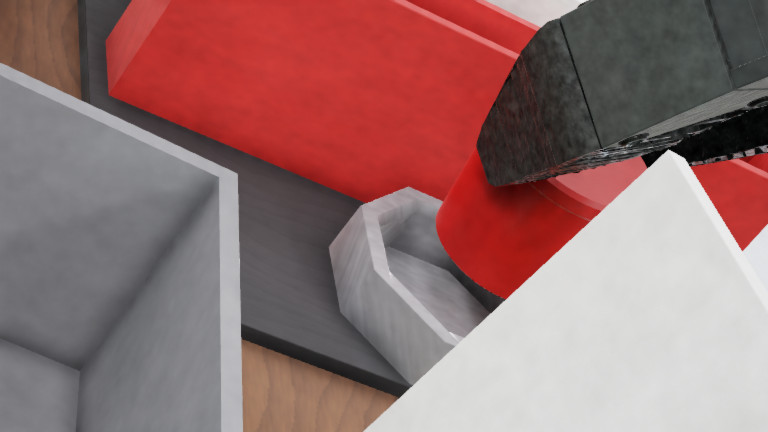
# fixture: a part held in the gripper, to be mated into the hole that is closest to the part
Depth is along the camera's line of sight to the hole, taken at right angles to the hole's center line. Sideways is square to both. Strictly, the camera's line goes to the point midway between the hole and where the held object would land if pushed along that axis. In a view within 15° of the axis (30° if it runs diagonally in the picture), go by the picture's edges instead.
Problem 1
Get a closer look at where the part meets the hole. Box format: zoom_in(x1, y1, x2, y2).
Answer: zoom_in(310, 80, 640, 410)
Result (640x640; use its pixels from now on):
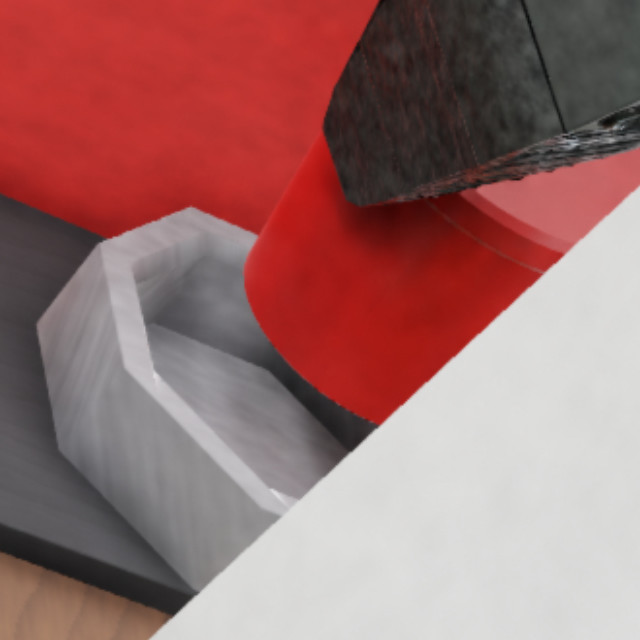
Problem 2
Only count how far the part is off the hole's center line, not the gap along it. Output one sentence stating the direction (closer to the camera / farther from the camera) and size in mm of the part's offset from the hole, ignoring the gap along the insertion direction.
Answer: The part is 1 mm closer to the camera.
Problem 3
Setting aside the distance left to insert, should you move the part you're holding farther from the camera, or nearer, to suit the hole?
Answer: Farther
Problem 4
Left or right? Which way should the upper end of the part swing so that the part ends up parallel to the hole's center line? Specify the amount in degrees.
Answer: Right, 1 degree
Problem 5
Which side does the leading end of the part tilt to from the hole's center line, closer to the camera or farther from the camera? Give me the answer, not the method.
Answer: Farther
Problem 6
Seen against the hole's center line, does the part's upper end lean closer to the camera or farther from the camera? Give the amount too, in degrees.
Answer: Closer, 3 degrees
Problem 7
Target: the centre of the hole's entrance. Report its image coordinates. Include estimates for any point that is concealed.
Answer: (301, 381)
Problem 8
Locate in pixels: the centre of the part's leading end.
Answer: (360, 334)
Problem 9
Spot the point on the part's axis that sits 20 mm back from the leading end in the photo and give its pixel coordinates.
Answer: (453, 214)
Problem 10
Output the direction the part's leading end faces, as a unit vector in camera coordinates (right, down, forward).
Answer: [-0.50, 0.69, 0.52]
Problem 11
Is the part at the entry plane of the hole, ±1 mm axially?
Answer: No
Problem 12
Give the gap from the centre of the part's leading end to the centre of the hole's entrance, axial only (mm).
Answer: 10 mm
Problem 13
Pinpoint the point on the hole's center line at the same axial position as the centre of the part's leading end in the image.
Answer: (351, 321)
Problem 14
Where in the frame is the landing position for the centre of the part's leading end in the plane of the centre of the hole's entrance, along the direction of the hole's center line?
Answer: (310, 393)
